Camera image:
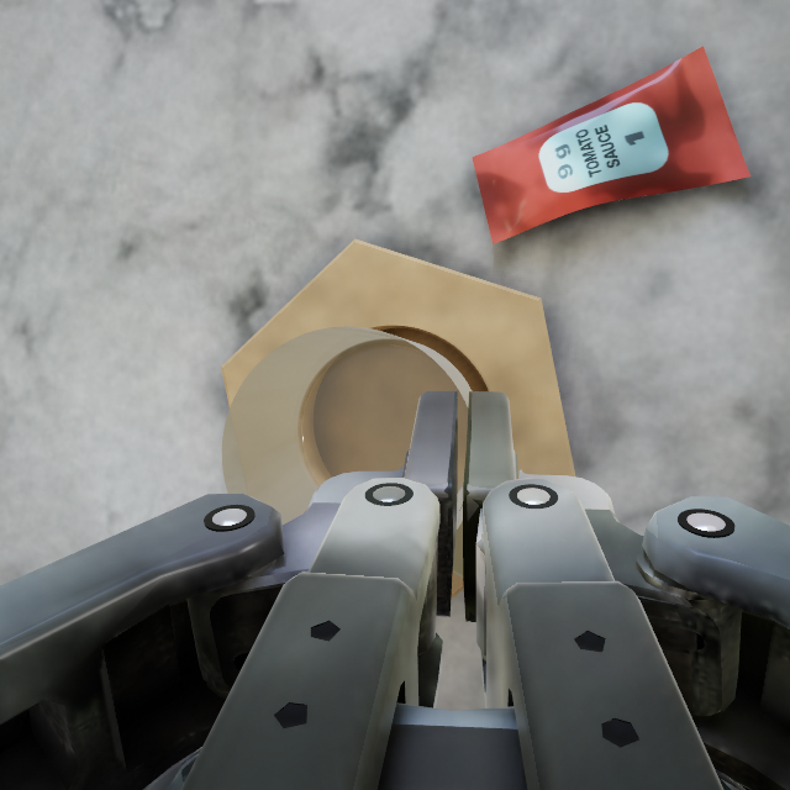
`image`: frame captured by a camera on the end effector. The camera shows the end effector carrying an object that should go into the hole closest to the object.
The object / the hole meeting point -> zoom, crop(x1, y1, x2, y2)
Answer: crop(210, 220, 610, 620)
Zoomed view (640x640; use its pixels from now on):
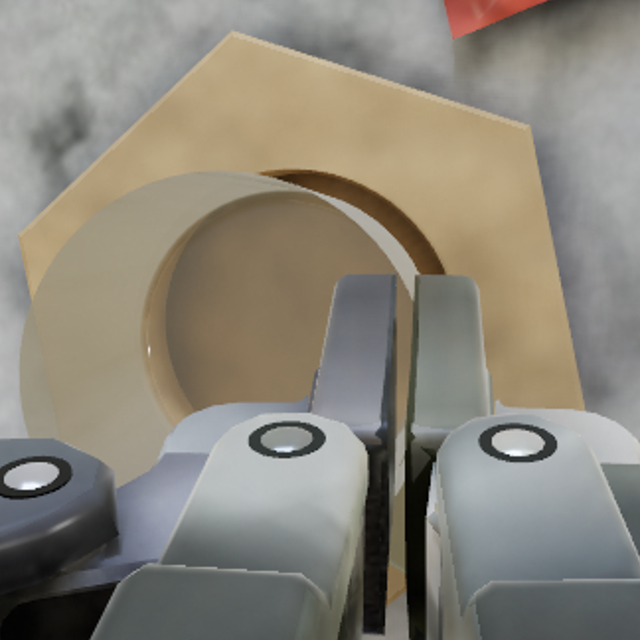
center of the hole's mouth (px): (291, 334)
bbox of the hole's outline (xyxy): [134, 169, 457, 496]
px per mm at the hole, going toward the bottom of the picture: 6.6
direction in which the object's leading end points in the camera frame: [0.15, -0.05, 0.99]
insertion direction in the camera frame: [0.19, -0.06, 0.98]
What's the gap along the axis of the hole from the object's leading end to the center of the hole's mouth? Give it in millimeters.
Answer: Unclear when looking along the axis: probably 0 to 14 mm. A look from the side would help.
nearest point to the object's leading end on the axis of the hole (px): (287, 336)
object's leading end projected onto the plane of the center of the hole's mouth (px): (291, 334)
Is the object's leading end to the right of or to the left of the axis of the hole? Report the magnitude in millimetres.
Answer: 0.0 mm
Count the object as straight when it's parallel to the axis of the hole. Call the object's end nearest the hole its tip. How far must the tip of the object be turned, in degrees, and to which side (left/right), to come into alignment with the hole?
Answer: 3 degrees, right
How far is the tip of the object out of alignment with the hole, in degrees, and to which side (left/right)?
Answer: 3 degrees, left
